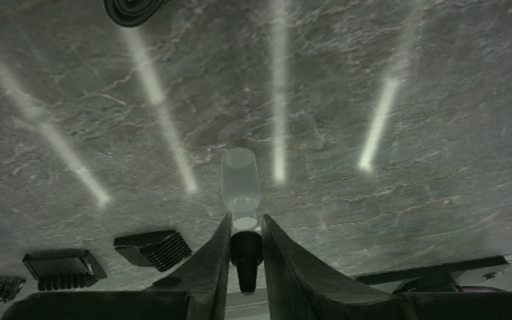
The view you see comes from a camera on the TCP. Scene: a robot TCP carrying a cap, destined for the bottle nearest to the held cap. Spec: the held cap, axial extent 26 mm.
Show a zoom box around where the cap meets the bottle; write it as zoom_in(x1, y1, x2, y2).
zoom_in(210, 190, 330, 310)
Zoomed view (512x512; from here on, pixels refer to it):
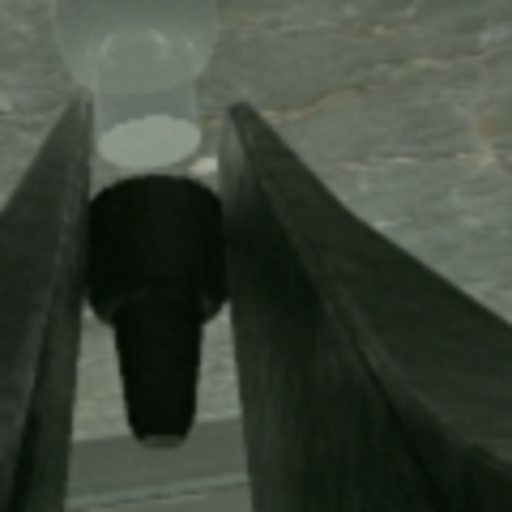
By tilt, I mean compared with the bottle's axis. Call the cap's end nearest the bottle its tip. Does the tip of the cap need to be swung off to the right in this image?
No.
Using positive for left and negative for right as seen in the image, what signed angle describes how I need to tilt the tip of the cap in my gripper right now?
3.9°
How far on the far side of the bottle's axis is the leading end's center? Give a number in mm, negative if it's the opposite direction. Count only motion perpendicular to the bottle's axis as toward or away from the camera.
5
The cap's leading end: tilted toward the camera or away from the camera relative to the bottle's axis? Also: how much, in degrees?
Away, 0.9 deg
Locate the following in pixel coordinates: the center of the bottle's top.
(149, 143)
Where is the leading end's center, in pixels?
(155, 206)
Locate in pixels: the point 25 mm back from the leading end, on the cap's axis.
(161, 437)
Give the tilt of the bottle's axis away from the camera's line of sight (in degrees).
60.8 deg
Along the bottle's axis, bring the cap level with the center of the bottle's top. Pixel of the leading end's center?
(150, 163)
